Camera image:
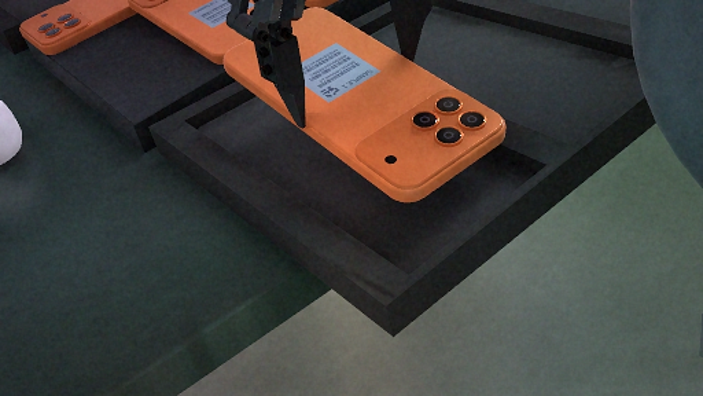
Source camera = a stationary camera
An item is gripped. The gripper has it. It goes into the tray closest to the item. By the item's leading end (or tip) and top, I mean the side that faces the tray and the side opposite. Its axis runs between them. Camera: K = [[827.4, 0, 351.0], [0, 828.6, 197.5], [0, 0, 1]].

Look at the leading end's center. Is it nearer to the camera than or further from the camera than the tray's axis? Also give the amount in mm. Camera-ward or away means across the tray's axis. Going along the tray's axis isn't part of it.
further, 1.9 mm
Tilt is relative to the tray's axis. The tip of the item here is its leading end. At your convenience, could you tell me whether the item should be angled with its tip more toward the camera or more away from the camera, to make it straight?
Toward
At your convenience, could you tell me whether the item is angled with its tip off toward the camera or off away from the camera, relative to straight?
Away
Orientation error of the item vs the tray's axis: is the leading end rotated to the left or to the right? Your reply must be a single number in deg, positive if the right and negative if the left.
-6
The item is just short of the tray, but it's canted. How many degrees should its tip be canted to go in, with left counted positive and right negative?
-6°
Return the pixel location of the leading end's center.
(356, 100)
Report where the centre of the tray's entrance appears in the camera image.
(345, 143)
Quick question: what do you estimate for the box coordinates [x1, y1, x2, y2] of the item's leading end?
[218, 14, 513, 211]
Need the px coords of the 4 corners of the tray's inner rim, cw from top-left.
(181, 123), (303, 56), (553, 169), (408, 275)
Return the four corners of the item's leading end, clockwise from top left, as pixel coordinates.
(218, 68), (317, 14), (513, 136), (407, 211)
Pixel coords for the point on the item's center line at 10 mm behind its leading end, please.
(355, 86)
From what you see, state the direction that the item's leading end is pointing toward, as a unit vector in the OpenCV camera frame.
[0.07, 0.69, 0.72]
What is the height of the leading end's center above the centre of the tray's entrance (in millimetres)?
25.1 mm
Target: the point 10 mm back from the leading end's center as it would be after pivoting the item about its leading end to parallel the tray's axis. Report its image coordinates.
(352, 84)
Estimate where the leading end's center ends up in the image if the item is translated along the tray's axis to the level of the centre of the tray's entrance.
(364, 137)
